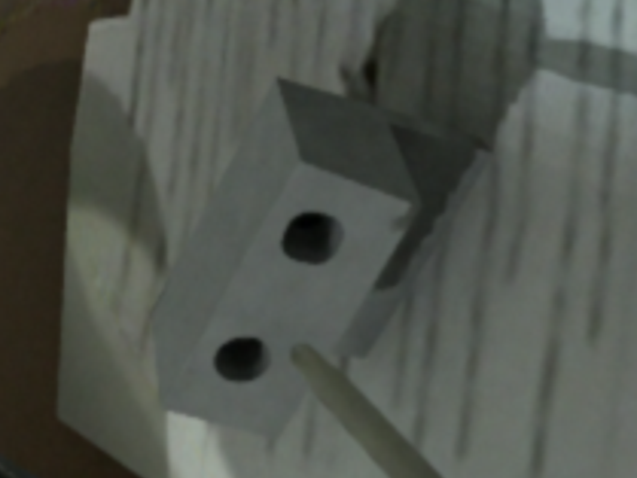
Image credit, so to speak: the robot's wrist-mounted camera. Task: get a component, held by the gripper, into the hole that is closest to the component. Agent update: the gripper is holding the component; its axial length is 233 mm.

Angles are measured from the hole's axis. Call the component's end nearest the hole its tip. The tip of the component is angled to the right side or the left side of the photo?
It is angled to the left side.
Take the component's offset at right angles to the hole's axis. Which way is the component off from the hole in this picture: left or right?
left
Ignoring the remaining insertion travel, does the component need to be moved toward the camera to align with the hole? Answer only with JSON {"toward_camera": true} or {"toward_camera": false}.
{"toward_camera": true}
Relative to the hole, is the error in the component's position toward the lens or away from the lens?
Away from the lens
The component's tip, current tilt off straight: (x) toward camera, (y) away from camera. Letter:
y
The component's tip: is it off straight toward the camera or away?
Away, by 6°.
